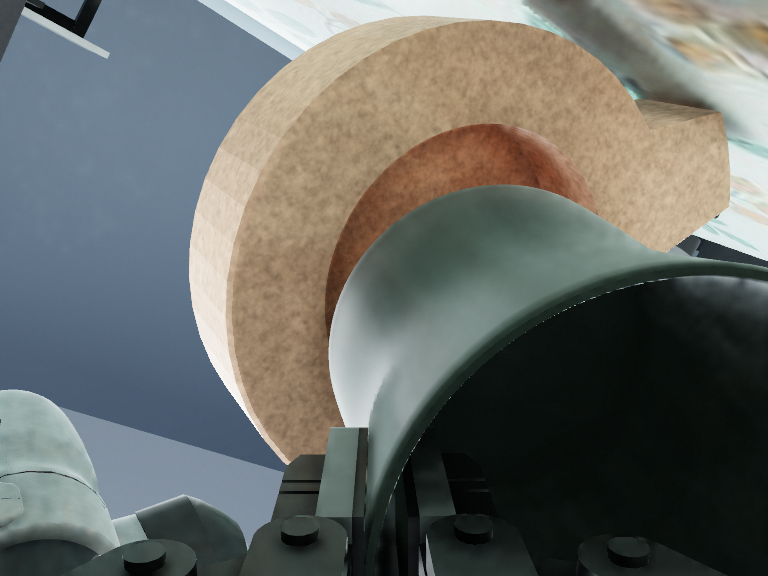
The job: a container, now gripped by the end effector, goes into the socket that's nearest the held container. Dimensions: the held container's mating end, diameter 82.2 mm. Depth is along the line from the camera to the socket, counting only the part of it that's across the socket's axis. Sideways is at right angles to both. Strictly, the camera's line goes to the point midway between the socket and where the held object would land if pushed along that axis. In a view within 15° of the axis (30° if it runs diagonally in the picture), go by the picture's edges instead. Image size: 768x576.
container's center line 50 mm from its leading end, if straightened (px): [624, 432]
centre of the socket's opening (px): [473, 286]
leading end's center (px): [490, 344]
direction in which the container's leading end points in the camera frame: [-0.15, -0.27, 0.95]
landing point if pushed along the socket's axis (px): [461, 326]

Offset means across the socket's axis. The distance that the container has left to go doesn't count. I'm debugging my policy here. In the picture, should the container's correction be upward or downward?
Upward

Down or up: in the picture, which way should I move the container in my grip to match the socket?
up

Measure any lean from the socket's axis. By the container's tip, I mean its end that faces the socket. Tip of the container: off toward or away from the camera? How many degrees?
Away, 17°

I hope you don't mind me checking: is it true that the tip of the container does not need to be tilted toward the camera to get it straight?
No
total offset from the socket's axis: 11.4 mm
